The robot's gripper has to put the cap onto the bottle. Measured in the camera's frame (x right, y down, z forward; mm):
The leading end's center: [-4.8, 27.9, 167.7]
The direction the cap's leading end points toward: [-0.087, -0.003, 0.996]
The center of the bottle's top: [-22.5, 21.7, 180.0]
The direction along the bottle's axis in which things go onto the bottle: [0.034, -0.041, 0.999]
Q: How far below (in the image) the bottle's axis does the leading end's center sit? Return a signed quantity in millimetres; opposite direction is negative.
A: +6
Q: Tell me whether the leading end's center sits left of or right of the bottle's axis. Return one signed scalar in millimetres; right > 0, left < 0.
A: +18
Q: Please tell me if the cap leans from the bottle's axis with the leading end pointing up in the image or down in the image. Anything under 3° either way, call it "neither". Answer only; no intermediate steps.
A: neither
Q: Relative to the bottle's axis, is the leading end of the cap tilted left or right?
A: Left
